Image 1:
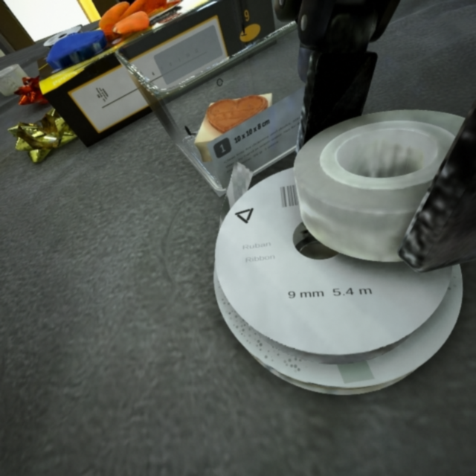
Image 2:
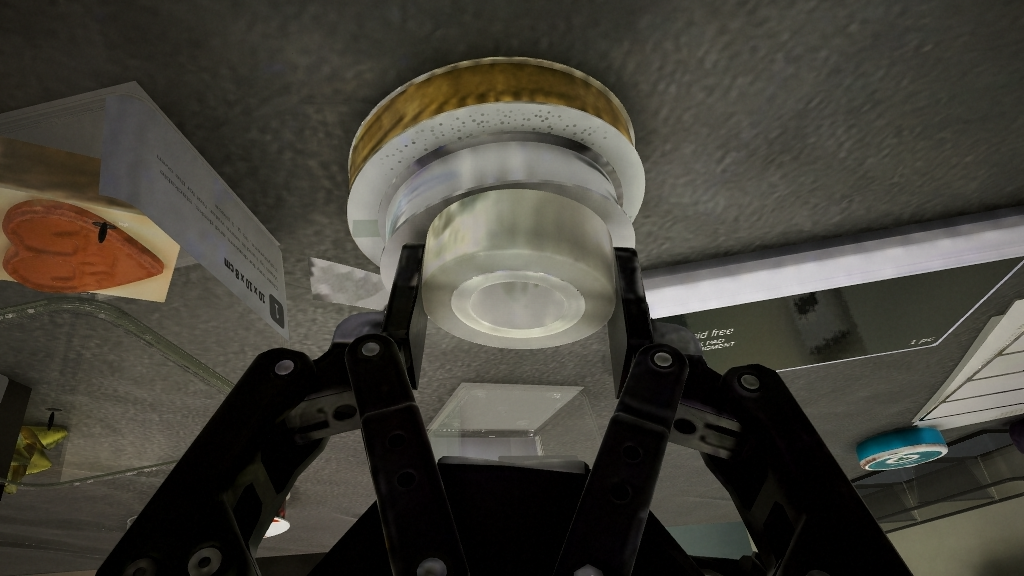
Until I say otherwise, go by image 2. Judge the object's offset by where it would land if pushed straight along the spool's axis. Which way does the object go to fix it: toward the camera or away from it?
Away from the camera, 21.7 mm.
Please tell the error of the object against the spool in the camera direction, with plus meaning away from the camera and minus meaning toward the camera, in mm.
-21.7 mm
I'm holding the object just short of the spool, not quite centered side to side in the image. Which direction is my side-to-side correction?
Leftward.
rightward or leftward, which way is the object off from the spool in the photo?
rightward
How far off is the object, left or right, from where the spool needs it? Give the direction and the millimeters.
2.7 mm right
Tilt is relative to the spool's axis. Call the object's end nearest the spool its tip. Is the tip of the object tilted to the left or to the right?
The tip is tilted to the right.
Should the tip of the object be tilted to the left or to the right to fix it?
The tip should be tilted to the left.
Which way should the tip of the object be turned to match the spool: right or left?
Left
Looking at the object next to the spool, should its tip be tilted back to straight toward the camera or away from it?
Its tip should be tilted back toward the camera.
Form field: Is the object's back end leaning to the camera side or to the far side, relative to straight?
The back end leans 2° to the camera side.
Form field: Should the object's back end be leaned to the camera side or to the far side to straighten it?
The back end should be leaned 2° to the far side.
